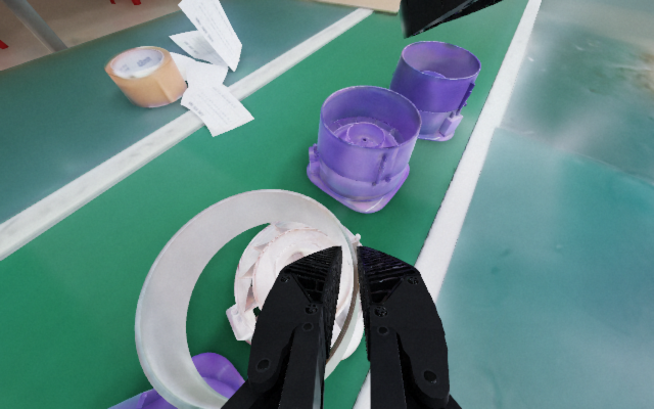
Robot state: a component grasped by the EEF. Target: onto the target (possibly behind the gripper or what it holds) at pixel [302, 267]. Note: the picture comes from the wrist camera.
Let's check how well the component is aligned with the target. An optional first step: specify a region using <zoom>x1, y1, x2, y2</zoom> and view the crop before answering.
<zoom>120, 119, 410, 409</zoom>
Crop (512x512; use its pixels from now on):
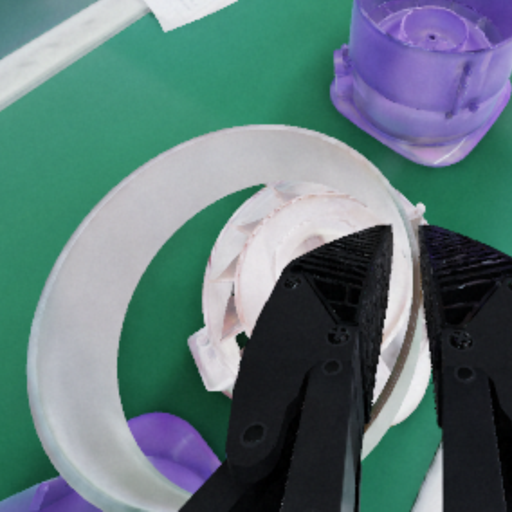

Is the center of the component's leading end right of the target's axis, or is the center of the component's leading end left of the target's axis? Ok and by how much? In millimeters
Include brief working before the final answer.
Lower end at [270, 306], target at [322, 262]
Gap along the axis ≈ 16.7 mm
Pushed straight on, it lands at [277, 312]
Its miss has a component of 40.7 px left
Scale that way ≈ 2.12 px/mm
Offset = 40.7 / 2.12 = 19.2 mm
Answer: Left, 19.2 mm

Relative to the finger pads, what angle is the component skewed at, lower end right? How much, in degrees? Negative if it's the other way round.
-5

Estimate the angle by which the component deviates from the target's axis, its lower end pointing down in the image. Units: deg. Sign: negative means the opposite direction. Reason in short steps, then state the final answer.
Lower end at [270, 306]
30 mm back along its center line: [249, 285]
If it were straight, that would be at [254, 291]
The difference has a component of 6.3 px up in the image
At about 2.98 px/mm, that's 6.3 / 2.98 = 2.1 mm
Its back end leans asin(2.1 / 30) = 4° that way, so its lower end points down in the image
Answer: 4

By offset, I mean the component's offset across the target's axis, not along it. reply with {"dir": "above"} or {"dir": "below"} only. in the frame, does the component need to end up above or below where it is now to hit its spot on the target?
{"dir": "above"}

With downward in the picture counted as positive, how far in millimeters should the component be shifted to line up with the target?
-23.0 mm

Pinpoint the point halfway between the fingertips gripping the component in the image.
[405, 235]

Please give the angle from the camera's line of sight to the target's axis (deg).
16 degrees

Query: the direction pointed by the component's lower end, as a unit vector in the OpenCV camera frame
[0.04, 0.58, 0.81]
